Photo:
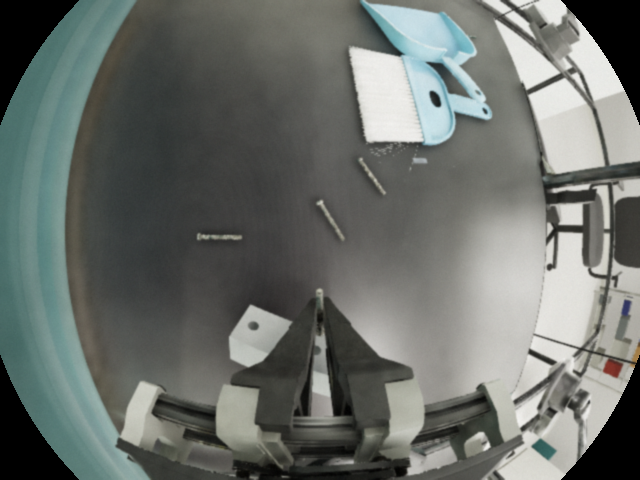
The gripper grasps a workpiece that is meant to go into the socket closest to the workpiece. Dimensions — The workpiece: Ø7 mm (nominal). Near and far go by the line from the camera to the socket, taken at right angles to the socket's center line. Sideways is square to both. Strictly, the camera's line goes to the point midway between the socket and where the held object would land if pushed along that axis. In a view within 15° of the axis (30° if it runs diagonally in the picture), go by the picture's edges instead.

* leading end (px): [320, 333]
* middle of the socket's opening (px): [315, 350]
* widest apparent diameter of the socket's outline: 12 px
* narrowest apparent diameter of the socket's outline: 9 px
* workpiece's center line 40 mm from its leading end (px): [319, 293]
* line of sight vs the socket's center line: 34°
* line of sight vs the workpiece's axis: 34°
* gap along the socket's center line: 15 mm
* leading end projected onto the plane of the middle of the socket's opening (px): [314, 345]
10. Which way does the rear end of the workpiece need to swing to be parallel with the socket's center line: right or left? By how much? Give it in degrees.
right, 14°
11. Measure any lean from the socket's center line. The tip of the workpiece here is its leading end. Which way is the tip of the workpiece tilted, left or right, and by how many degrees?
Right, 14 degrees
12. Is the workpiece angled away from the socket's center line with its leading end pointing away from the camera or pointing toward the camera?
away
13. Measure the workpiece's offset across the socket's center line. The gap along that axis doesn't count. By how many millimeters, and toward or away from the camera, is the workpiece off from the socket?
4 mm away from the camera.
